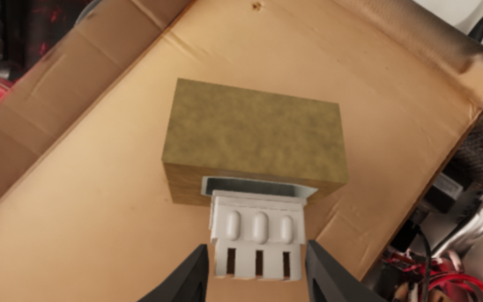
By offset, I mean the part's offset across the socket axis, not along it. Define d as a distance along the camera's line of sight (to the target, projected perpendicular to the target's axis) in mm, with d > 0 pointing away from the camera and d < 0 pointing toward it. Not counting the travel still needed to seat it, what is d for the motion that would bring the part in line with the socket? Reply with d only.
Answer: -11.7
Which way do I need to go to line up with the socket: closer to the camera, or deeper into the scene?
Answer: Closer to the camera.
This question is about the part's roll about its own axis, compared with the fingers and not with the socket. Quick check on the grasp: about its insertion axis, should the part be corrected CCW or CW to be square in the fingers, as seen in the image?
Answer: CCW
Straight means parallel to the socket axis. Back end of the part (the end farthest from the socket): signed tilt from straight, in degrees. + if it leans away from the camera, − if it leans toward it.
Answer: -2°
